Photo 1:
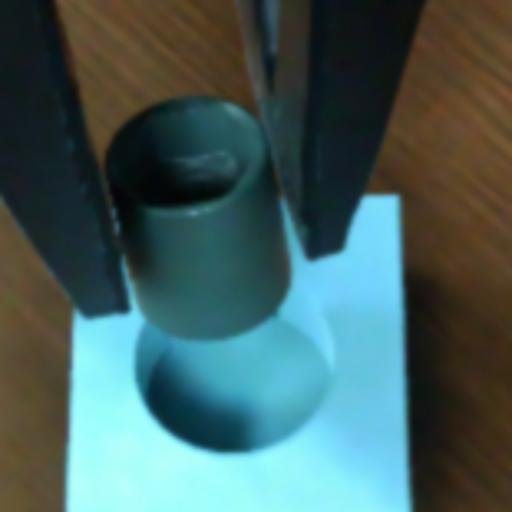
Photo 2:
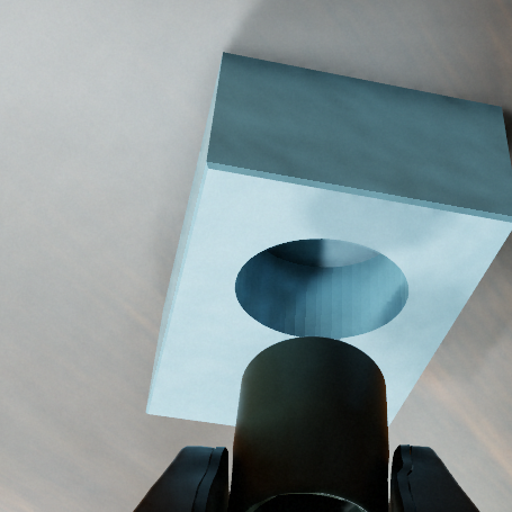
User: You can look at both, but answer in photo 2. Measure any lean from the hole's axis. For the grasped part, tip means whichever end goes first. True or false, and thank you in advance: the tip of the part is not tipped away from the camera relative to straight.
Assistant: False
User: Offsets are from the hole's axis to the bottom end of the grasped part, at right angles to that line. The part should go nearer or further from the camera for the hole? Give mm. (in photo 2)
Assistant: Further, 2 mm.
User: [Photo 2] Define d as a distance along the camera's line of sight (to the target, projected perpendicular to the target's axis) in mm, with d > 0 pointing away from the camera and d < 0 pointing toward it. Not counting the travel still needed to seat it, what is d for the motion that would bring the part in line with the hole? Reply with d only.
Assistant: 2
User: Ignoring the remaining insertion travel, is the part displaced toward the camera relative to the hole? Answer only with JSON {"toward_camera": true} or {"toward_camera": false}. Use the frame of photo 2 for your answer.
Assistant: {"toward_camera": true}
